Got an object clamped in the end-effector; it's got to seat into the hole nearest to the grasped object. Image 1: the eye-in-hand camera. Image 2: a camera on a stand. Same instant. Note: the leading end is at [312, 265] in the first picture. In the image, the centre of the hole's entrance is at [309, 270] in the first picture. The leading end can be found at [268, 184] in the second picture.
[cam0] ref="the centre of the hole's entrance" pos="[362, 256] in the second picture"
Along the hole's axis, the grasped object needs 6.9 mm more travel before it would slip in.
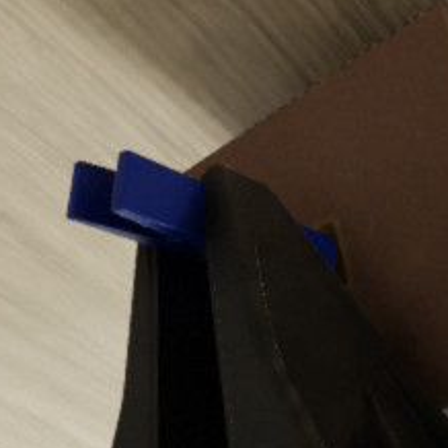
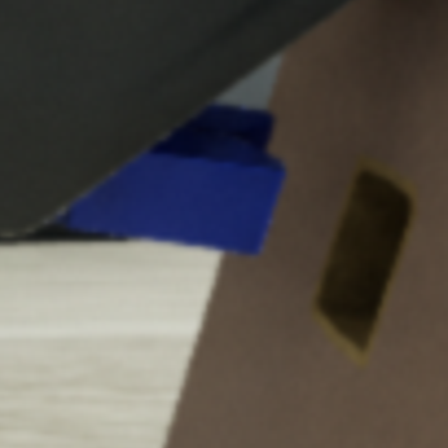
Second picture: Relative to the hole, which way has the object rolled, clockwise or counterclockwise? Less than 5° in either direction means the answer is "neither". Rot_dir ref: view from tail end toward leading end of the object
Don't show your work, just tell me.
clockwise
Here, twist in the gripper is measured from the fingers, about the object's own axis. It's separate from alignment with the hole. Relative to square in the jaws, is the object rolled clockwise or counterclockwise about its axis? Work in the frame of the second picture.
clockwise
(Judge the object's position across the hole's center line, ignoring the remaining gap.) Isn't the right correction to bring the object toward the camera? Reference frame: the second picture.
Yes
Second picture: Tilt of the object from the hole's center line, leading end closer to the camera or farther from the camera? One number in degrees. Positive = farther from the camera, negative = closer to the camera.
-5
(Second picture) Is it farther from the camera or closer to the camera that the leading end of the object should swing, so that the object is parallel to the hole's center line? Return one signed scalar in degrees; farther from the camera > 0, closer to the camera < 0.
5
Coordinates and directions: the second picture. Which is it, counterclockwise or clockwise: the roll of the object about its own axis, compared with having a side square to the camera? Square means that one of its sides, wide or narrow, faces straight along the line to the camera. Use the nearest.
clockwise
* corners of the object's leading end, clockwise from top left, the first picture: [291, 244], [338, 239], [335, 288], [287, 291]
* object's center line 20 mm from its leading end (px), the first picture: [227, 233]
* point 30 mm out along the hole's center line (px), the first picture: [175, 241]
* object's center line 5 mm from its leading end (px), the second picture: [205, 174]
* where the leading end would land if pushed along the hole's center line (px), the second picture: [353, 202]
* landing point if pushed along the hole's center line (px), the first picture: [340, 271]
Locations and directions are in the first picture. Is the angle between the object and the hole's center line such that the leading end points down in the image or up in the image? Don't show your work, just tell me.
down
